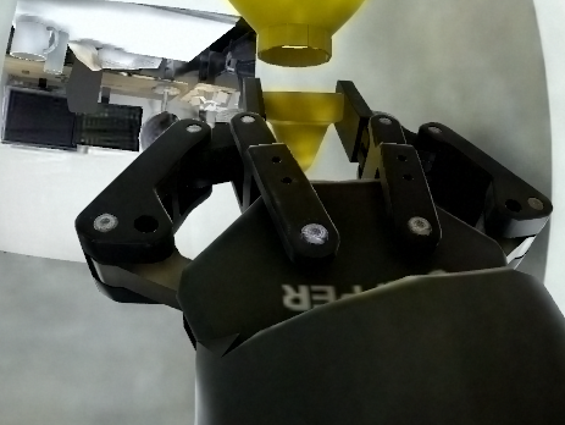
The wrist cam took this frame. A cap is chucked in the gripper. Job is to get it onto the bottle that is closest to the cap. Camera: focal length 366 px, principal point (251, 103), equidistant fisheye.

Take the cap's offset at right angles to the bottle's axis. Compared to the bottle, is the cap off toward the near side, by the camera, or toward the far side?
Toward the far side, 7.3 mm.

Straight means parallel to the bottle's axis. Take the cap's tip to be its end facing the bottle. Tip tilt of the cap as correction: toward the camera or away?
As correction, the tip should be tilted 11° away from the camera.

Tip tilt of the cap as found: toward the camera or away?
As found, the tip is tilted 11° toward the camera.

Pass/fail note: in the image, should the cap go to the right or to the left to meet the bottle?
To the left
